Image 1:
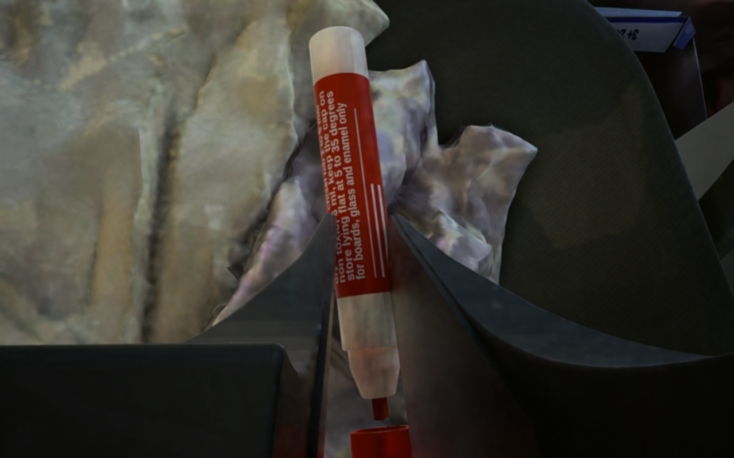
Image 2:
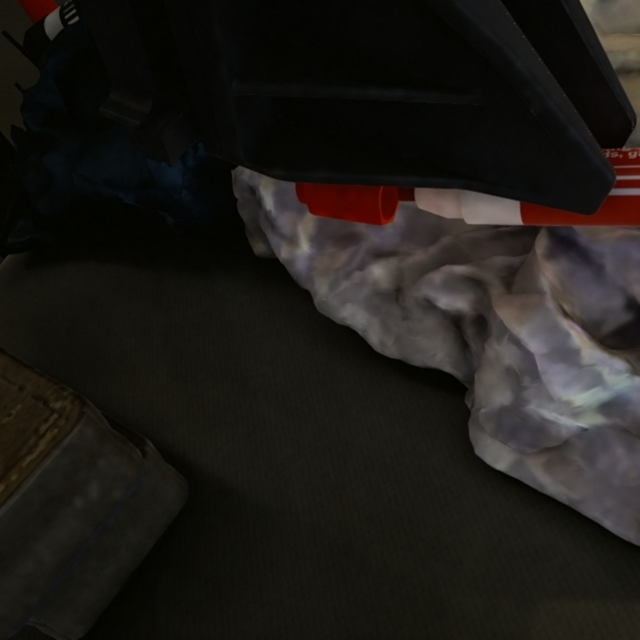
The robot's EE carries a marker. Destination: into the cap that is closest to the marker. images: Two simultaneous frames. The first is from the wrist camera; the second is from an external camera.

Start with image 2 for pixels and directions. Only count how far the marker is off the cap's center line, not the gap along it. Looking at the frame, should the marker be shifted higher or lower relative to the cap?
Lower
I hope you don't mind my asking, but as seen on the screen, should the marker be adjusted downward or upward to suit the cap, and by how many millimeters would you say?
Downward, 1.0 mm
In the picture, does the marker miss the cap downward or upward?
It misses upward in the picture.
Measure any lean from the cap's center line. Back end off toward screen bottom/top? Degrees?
Toward screen top, 6°
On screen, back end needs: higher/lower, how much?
Lower, 6°
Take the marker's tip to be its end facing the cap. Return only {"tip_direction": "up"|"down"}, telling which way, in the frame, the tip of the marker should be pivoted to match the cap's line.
{"tip_direction": "up"}
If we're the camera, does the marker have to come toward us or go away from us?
away from us
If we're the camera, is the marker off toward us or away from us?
toward us
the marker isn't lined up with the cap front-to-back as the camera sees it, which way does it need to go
back, away from the camera
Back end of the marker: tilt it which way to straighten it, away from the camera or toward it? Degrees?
Away from the camera, 4°
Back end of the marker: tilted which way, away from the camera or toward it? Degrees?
Toward the camera, 4°
